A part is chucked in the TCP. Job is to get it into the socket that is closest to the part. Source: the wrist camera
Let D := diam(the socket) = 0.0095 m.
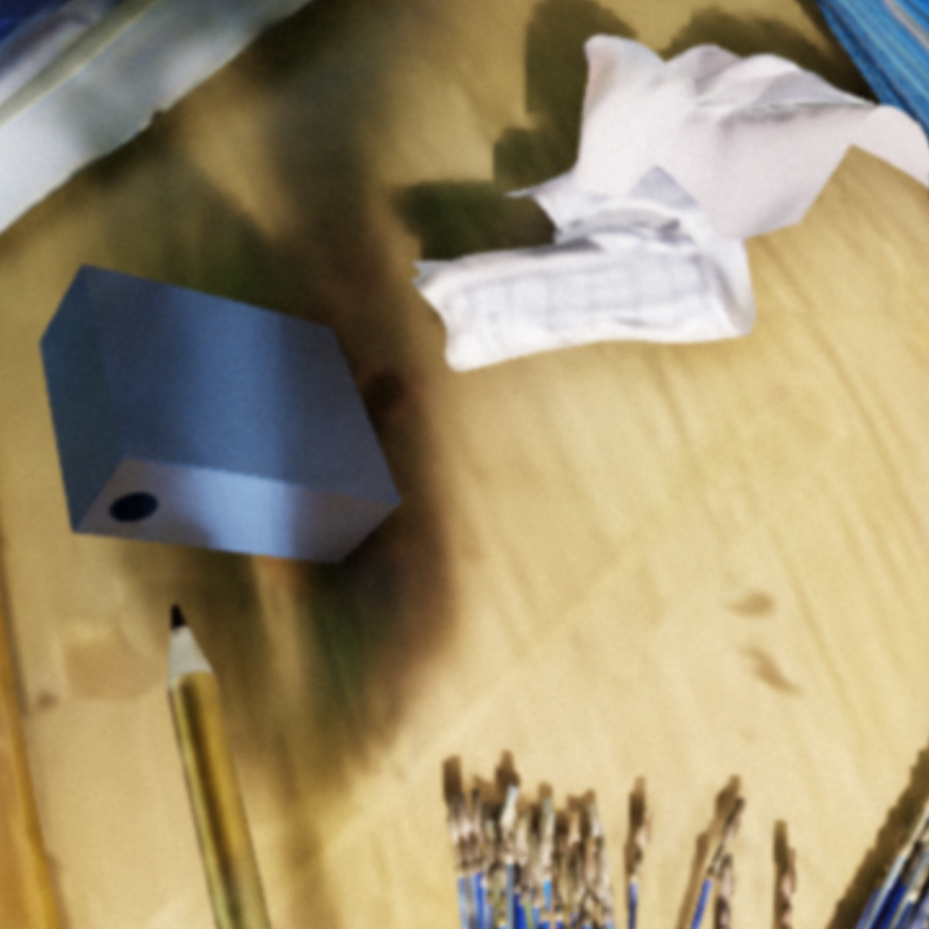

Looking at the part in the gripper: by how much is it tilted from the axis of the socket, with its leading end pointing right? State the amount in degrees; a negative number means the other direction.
+1
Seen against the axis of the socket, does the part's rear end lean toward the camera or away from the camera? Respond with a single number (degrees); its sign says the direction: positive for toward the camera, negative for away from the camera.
-4
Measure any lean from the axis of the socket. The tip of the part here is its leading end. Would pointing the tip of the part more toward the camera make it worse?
Yes
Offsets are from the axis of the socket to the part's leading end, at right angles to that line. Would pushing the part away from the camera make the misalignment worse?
No
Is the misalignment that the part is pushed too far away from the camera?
No
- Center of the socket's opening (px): (133, 507)
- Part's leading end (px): (174, 604)
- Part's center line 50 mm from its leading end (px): (235, 890)
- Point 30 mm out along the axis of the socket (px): (165, 645)
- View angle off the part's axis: 65°
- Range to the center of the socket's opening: 19.4 cm
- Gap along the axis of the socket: 25.7 mm
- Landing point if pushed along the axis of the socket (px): (146, 485)
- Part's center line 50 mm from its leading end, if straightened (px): (242, 884)
